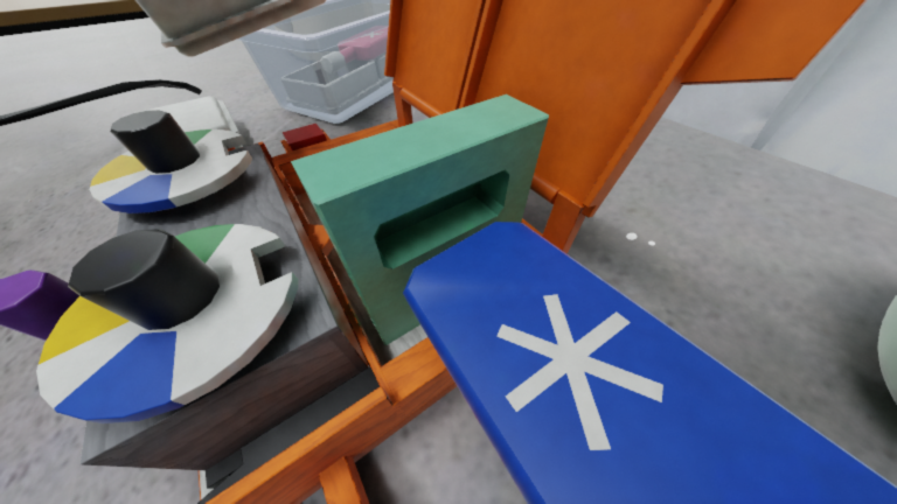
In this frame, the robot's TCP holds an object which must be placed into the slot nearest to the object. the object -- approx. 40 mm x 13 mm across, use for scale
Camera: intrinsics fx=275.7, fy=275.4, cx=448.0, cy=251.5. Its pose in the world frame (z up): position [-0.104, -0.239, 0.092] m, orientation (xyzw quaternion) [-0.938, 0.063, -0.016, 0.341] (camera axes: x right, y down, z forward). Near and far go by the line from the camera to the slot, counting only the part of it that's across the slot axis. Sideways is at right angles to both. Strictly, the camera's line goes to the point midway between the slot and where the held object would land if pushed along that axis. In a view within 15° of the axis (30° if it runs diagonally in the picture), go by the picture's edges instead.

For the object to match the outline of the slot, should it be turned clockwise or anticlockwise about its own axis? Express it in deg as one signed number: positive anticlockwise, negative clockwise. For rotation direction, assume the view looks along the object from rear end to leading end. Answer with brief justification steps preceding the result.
Across its leading end, its midline runs from [413, 280] to [498, 231]
Matched to the slot, that would run from [411, 276] to [498, 235]
So it's rolled about 7° anticlockwise
Final answer: -7
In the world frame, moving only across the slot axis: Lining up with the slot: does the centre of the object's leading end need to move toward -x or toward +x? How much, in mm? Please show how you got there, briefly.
Move to the right ≈ 5.4 mm, along [0.79, 0.40, 0.47]
Move away from the viewer ≈ -6.1 mm, along [0.42, 0.21, -0.88]
x: 5.4 × 0.79 + -6.1 × 0.42 = 1.7 mm
Final answer: +x, 1.7 mm
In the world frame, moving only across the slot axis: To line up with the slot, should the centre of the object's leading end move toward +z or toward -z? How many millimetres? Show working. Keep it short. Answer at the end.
Move to the right ≈ 5.4 mm, along [0.79, 0.40, 0.47]
Move away from the viewer ≈ -6.1 mm, along [0.42, 0.21, -0.88]
z: 5.4 × 0.47 + -6.1 × -0.88 = 7.9 mm
Final answer: +z, 7.9 mm
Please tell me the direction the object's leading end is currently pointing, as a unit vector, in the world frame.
[-0.39, 0.91, -0.15]
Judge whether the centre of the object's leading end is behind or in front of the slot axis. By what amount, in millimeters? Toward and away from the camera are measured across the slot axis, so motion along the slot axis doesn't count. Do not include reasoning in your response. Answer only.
behind, 6.1 mm
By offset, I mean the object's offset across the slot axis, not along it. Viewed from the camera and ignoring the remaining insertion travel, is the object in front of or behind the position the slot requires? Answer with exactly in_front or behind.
behind
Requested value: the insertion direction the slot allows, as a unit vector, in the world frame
[-0.45, 0.89, 0.00]
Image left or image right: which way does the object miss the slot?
Image left
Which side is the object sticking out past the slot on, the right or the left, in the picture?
left
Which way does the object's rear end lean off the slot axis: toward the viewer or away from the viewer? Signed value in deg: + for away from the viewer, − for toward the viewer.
-9
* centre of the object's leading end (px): [457, 255]
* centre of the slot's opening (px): [449, 219]
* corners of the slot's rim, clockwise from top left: [371, 228], [511, 166], [502, 213], [385, 272]
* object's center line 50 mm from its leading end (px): [601, 407]
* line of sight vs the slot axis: 53 degrees
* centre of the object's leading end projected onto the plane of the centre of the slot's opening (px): [444, 239]
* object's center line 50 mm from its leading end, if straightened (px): [598, 409]
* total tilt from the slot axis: 10 degrees
